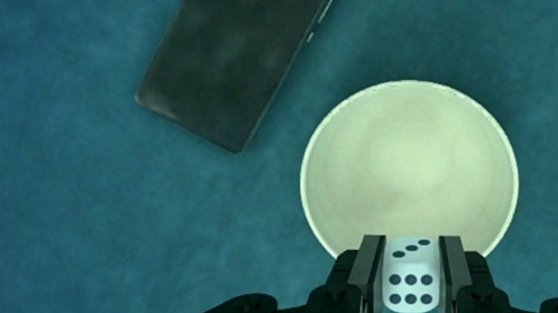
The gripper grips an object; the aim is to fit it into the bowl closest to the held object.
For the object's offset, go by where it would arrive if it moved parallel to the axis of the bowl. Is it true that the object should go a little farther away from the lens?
Yes

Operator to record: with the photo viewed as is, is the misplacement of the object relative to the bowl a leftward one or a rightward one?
Rightward
